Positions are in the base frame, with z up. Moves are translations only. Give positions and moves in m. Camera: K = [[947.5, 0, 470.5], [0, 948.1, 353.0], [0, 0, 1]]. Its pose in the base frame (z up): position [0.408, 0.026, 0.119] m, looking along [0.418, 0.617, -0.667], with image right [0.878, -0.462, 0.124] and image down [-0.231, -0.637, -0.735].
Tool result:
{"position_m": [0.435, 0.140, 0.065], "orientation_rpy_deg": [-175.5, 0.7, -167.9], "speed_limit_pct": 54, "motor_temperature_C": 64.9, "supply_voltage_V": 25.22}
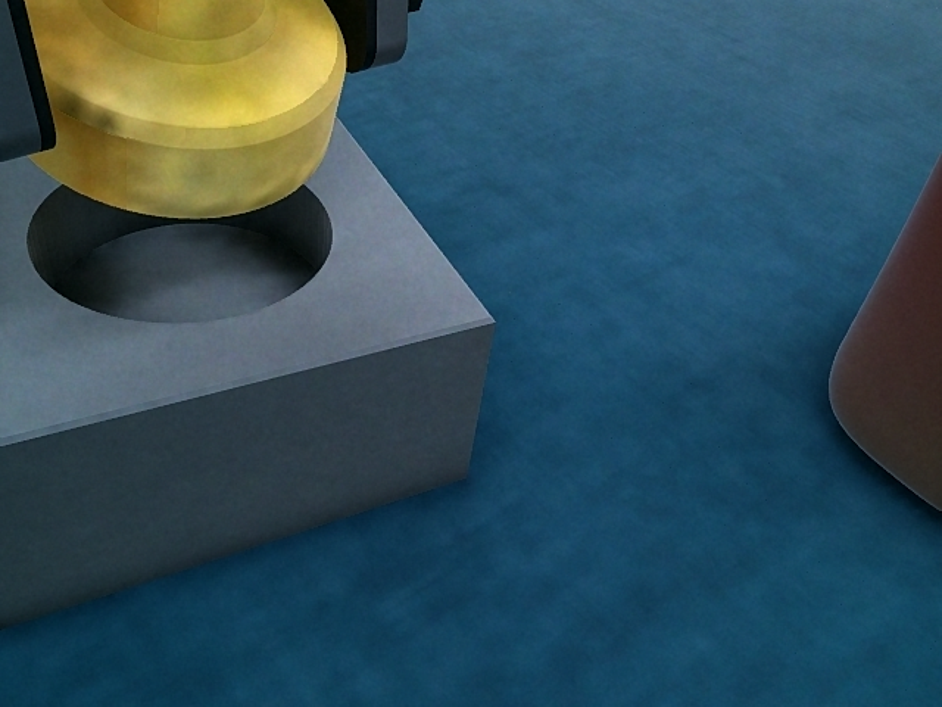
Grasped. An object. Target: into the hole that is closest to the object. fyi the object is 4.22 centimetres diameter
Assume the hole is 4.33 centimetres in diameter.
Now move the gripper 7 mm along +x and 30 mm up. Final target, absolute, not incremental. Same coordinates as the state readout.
[0.442, 0.140, 0.095]
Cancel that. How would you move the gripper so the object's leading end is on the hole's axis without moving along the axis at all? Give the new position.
[0.435, 0.140, 0.065]
